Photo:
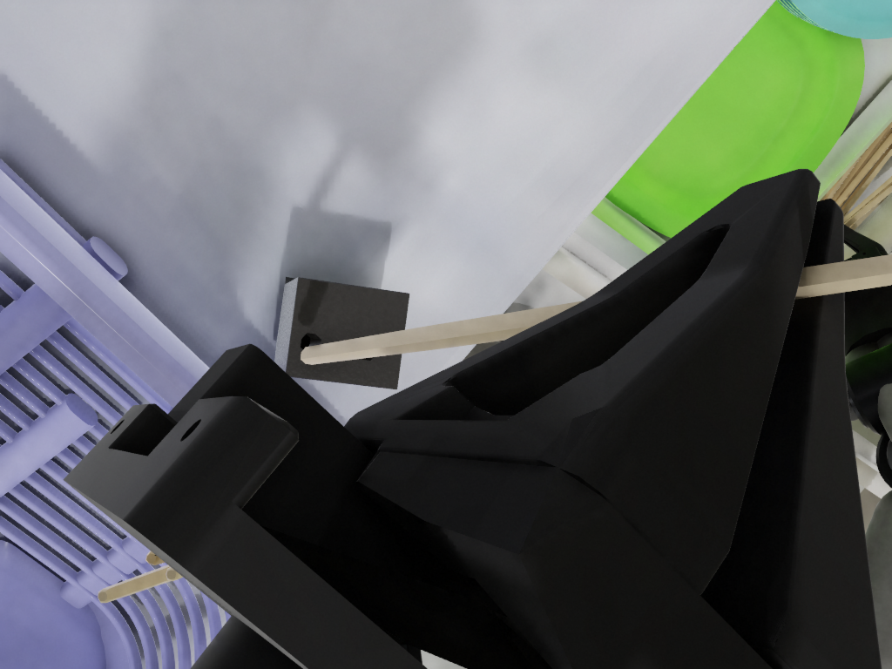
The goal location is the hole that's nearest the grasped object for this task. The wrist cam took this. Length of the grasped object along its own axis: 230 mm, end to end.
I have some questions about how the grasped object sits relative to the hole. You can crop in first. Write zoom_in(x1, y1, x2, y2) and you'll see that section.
zoom_in(270, 310, 370, 410)
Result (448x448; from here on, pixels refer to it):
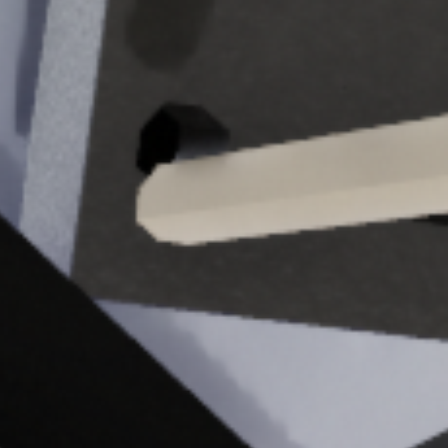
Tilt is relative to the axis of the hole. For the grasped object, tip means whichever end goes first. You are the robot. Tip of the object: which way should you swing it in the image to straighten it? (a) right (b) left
a
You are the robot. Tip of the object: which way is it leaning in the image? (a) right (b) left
b
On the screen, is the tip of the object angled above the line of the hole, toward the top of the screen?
No
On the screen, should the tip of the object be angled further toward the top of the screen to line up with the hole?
Yes
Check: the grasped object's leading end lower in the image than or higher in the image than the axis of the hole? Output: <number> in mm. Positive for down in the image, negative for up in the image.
3.9
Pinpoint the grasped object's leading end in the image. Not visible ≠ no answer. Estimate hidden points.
(169, 205)
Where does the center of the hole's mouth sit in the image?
(182, 148)
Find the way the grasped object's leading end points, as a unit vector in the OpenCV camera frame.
[-0.47, 0.07, 0.88]
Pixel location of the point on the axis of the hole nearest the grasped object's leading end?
(211, 153)
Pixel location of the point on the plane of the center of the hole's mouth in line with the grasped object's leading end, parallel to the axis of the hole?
(143, 197)
